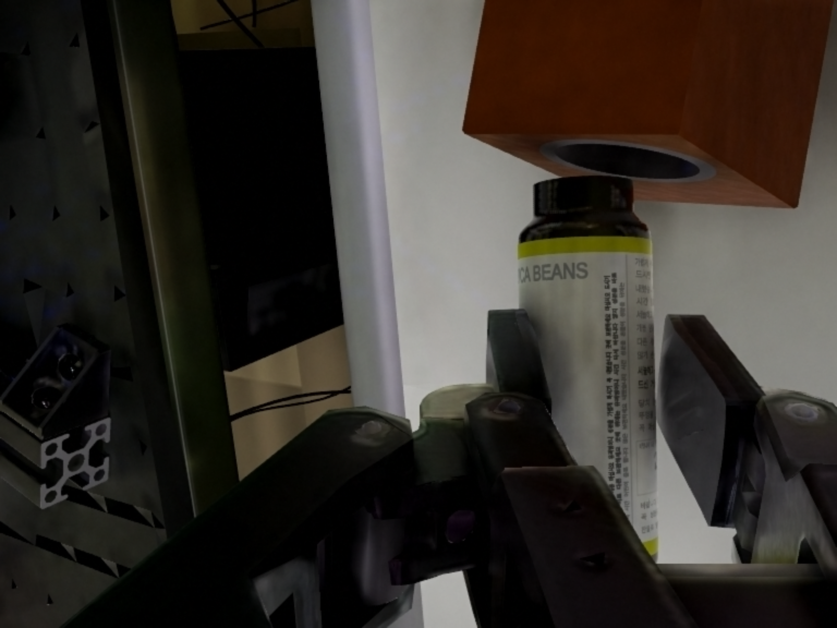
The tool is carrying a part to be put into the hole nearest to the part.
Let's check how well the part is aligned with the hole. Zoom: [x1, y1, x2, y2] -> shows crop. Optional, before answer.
[317, 0, 837, 520]
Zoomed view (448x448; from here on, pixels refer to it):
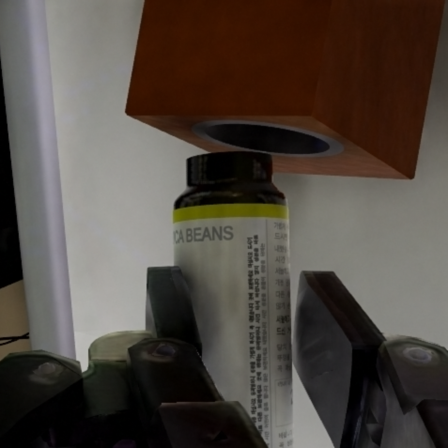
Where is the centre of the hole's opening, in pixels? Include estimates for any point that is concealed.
(266, 139)
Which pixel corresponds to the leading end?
(228, 158)
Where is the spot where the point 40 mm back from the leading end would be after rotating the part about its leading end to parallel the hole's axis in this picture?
(196, 343)
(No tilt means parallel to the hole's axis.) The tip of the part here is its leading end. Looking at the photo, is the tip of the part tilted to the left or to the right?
To the left.
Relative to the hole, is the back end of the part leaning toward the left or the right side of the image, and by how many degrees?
Toward the right side, 11.0 degrees
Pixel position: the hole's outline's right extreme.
(329, 148)
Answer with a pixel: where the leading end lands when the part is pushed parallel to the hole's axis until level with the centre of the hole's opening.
(232, 134)
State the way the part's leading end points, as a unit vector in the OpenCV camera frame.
[-0.02, -1.00, 0.03]
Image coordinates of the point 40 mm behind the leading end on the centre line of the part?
(232, 347)
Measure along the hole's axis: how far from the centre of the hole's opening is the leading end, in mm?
5 mm
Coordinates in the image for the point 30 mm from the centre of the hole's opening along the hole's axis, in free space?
(241, 279)
